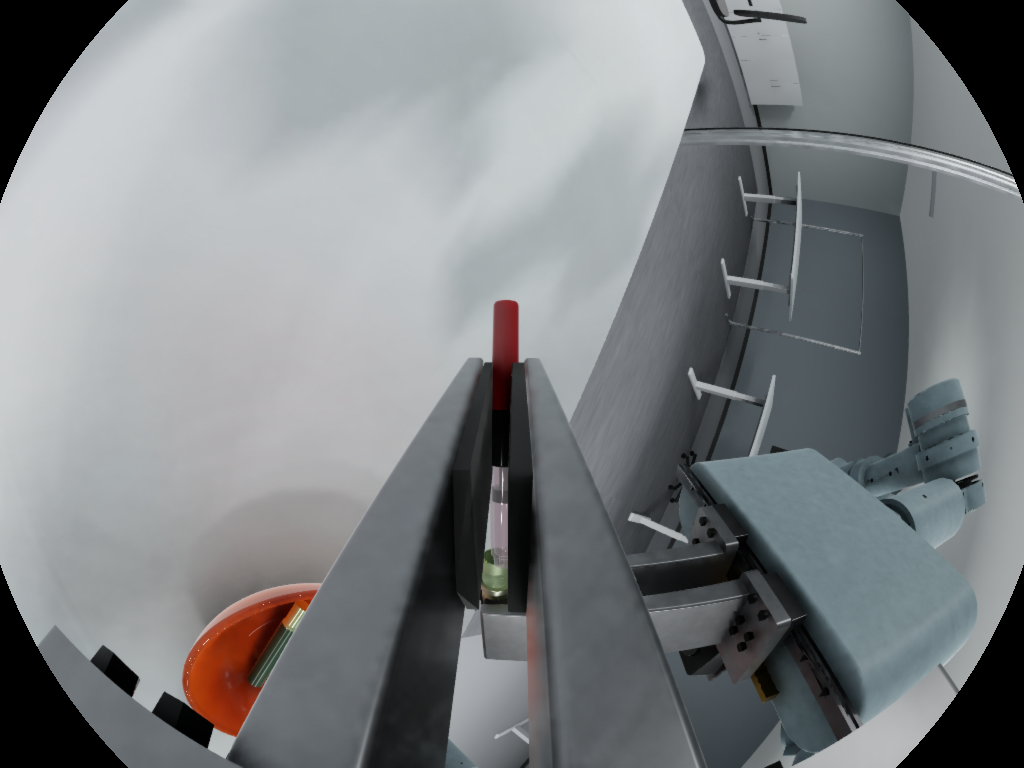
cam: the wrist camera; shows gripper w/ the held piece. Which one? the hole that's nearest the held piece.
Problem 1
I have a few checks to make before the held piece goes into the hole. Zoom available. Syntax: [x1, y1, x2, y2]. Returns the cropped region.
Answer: [400, 460, 590, 650]
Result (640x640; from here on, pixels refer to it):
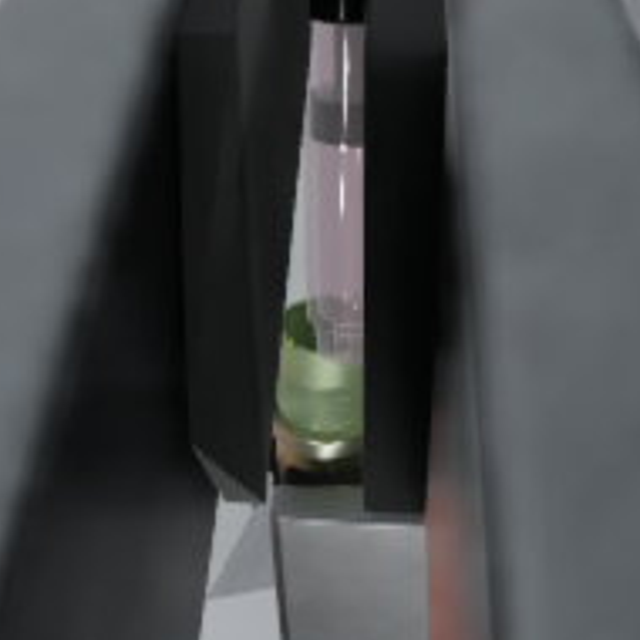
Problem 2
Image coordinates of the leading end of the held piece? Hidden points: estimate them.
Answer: [350, 350]
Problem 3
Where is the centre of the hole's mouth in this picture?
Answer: [324, 323]
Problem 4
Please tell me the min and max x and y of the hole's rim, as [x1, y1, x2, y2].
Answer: [284, 297, 365, 351]
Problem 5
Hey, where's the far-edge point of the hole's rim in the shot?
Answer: [325, 296]
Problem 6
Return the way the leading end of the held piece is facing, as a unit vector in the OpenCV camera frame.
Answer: [-0.01, 1.00, 0.03]
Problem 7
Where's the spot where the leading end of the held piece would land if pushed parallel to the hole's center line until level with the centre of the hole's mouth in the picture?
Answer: [350, 378]
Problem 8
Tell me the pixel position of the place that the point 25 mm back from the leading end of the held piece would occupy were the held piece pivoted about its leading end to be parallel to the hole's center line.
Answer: [351, 108]
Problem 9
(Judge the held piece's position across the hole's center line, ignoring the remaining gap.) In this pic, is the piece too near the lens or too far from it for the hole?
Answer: Too near
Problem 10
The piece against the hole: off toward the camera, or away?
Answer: toward the camera
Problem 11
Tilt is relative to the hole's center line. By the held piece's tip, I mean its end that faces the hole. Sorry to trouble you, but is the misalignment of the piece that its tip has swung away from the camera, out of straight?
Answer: No
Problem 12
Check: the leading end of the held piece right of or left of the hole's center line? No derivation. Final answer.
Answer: Right
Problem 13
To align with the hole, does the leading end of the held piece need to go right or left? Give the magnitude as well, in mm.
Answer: Left, 2 mm
